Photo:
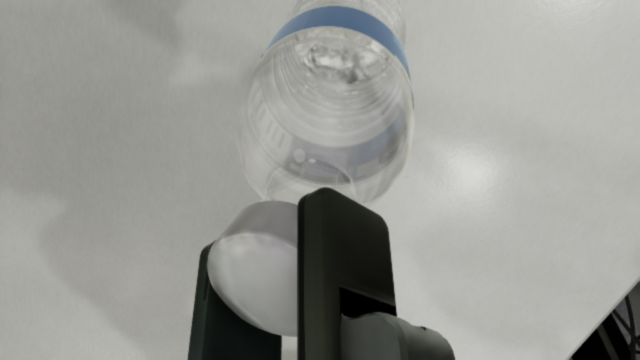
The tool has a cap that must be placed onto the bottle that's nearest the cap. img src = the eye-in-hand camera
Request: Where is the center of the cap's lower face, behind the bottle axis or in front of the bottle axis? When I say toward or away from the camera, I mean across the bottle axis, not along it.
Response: In front

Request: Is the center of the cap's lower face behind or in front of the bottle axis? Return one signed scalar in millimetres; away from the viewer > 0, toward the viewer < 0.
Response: -2

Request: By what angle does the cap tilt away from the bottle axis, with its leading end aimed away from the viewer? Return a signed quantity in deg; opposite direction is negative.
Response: -4

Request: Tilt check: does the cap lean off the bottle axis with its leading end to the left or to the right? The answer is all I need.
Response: Right
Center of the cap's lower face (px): [289, 252]
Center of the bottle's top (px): [306, 217]
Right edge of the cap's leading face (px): [351, 276]
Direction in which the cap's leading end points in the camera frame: [0.32, -0.53, 0.79]
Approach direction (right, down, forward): [0.10, -0.53, 0.84]
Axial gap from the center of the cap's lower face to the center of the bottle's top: 16 mm
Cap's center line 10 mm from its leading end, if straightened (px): [282, 283]
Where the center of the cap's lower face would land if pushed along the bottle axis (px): [299, 211]
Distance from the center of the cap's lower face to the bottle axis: 3 mm
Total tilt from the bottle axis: 13 degrees
